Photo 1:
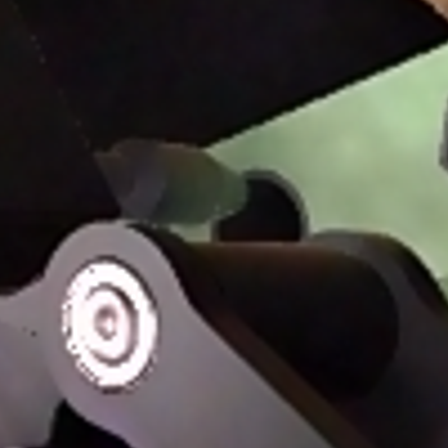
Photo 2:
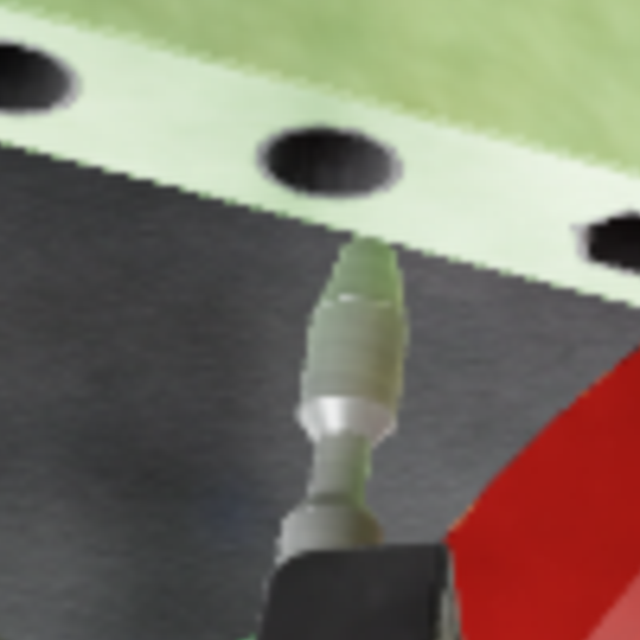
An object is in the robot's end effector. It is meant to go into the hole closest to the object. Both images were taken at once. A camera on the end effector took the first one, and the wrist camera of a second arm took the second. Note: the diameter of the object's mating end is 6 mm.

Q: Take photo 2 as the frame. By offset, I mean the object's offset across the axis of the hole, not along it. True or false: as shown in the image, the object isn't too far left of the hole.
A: True

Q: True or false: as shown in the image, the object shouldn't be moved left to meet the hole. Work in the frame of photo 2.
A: False

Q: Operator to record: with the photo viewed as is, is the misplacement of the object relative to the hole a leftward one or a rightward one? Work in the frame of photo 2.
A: Rightward

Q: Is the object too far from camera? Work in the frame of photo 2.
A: No
